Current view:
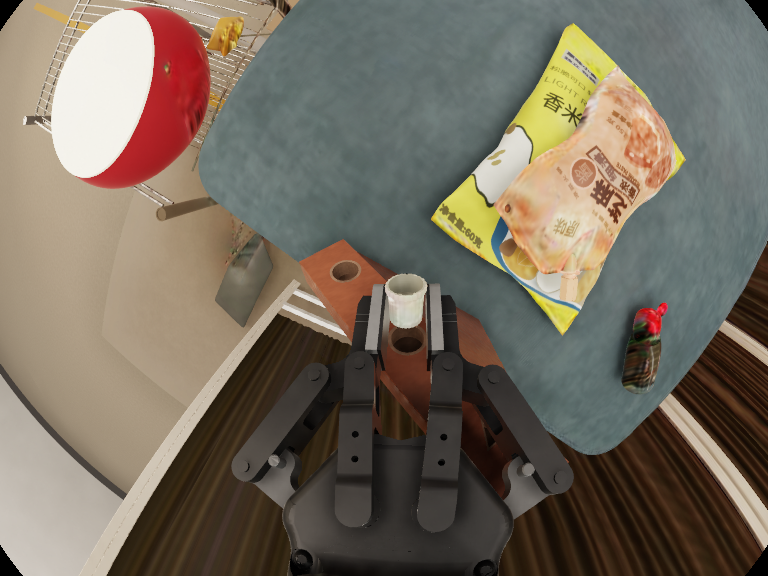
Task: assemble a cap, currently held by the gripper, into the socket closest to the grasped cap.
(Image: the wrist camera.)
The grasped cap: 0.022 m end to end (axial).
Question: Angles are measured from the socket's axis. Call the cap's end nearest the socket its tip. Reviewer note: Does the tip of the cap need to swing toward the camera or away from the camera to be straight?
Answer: The tip needs to swing 13° away from the camera.
